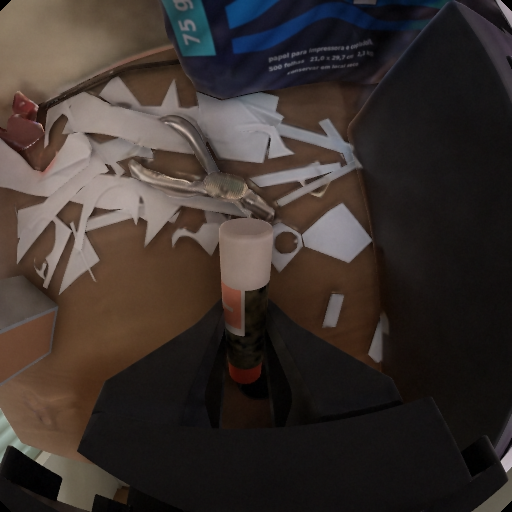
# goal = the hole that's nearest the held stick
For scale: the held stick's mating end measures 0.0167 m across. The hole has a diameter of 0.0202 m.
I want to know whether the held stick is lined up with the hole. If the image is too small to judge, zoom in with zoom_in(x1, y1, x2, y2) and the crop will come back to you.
zoom_in(160, 270, 330, 440)
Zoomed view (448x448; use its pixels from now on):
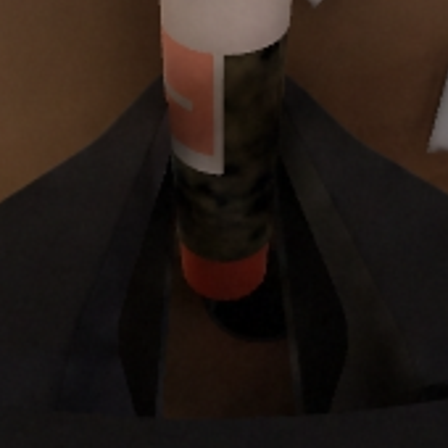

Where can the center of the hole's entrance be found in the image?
(259, 293)

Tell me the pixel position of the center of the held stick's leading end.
(224, 268)

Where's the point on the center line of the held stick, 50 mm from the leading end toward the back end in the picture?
(224, 81)

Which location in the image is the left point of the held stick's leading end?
(182, 266)

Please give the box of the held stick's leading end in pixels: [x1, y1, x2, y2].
[182, 236, 265, 302]

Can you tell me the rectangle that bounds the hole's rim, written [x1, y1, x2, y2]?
[208, 252, 310, 338]

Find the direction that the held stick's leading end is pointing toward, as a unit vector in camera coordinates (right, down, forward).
[-0.03, 0.88, 0.48]

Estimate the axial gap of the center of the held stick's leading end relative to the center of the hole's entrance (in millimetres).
0.9 mm

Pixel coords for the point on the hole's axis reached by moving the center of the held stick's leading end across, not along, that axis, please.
(259, 291)

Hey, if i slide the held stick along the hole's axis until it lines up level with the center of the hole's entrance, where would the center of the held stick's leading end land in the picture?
(224, 270)

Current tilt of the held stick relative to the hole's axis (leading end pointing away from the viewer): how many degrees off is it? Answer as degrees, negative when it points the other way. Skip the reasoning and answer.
-4

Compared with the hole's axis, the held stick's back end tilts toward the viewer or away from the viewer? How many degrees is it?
Away, 4°

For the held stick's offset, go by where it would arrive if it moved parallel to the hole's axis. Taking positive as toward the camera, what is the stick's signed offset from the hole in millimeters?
-5.2 mm

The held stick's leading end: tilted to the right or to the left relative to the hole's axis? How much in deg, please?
0°

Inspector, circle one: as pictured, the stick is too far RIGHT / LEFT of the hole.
Left
